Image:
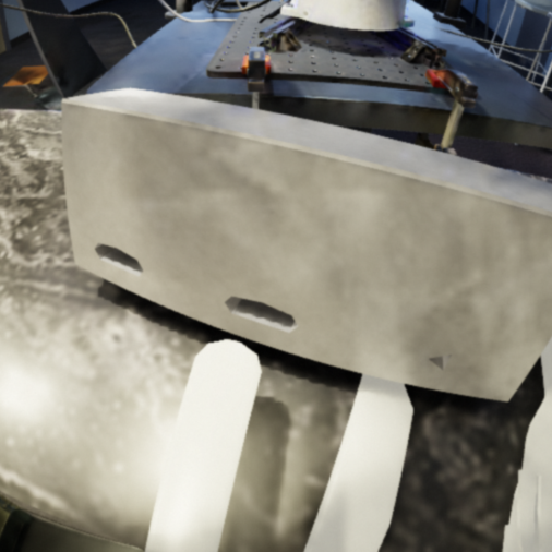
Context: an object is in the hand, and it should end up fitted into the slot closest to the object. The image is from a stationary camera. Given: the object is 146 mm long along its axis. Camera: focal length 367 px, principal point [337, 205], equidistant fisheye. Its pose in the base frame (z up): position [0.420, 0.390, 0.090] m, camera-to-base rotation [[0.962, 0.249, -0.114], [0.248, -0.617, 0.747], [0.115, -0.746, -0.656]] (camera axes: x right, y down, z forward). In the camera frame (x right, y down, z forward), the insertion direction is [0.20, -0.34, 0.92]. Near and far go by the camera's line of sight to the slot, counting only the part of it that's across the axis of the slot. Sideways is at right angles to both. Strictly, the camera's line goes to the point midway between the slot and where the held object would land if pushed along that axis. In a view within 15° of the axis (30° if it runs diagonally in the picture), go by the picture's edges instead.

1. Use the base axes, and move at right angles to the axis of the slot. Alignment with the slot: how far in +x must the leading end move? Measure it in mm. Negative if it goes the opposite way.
+1.8
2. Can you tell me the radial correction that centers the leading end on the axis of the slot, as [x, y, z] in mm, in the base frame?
[1.8, 0.1, 0.3]
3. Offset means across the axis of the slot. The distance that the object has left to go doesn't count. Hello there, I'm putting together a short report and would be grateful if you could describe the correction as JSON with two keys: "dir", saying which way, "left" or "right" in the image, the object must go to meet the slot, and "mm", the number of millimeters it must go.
{"dir": "right", "mm": 1.5}
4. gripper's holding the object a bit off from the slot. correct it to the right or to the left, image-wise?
to the right
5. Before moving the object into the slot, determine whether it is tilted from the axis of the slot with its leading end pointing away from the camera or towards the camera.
Towards
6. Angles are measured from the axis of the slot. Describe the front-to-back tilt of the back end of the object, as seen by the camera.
Leaning away from the camera
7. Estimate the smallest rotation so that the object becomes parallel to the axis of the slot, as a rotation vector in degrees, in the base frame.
[-13, -4, -11]
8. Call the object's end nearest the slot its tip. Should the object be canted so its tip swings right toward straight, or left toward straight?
Right
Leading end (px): [232, 342]
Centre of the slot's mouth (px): [260, 312]
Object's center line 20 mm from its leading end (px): [209, 435]
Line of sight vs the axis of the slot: 44°
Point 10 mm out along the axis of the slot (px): [242, 341]
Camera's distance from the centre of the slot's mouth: 8.1 cm
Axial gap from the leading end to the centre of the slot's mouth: 10.7 mm
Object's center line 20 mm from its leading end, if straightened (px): [183, 416]
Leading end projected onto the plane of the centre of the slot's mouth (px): [253, 311]
